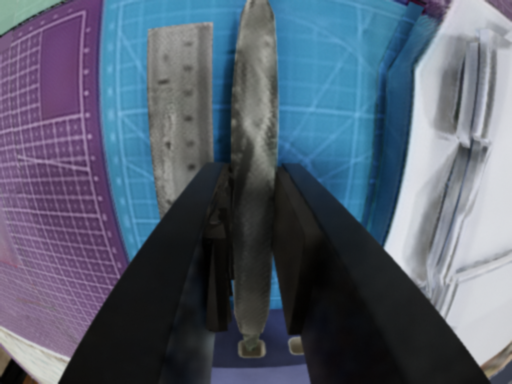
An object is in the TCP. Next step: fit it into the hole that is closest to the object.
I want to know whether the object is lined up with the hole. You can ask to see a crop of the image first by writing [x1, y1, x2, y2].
[180, 274, 290, 384]
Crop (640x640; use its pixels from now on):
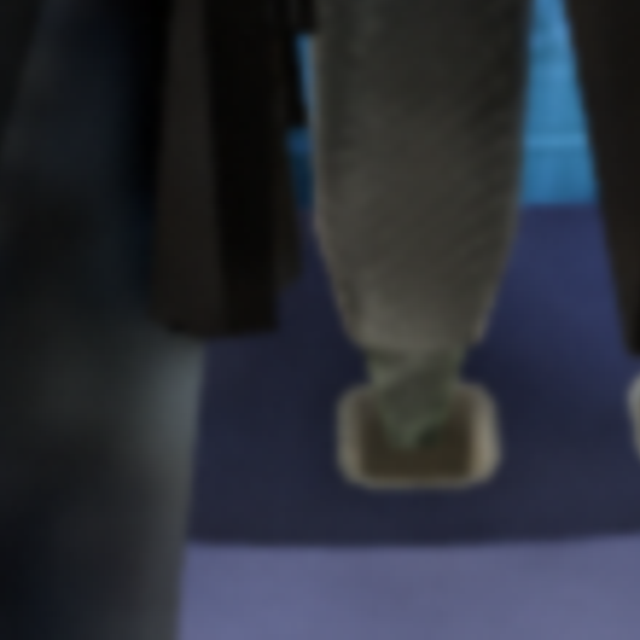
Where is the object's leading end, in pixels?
(413, 446)
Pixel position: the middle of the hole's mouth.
(417, 433)
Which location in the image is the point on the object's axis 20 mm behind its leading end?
(414, 289)
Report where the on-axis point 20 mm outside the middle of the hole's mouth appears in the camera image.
(417, 307)
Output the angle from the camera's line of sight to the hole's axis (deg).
30
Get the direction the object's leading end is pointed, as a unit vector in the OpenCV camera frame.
[-0.02, 0.97, 0.25]
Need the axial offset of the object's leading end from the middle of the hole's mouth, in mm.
5
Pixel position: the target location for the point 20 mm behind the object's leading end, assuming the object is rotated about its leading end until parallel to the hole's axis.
(413, 314)
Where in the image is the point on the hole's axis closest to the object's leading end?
(417, 402)
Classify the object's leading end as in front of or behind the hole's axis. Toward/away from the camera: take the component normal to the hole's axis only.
in front
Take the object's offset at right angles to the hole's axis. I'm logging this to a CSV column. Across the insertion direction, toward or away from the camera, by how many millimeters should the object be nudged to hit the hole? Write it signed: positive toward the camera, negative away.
-5
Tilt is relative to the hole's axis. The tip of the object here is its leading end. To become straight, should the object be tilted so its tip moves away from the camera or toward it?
It should be tilted so its tip moves away from the camera.
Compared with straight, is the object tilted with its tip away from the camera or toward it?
It's tilted with its tip toward the camera.
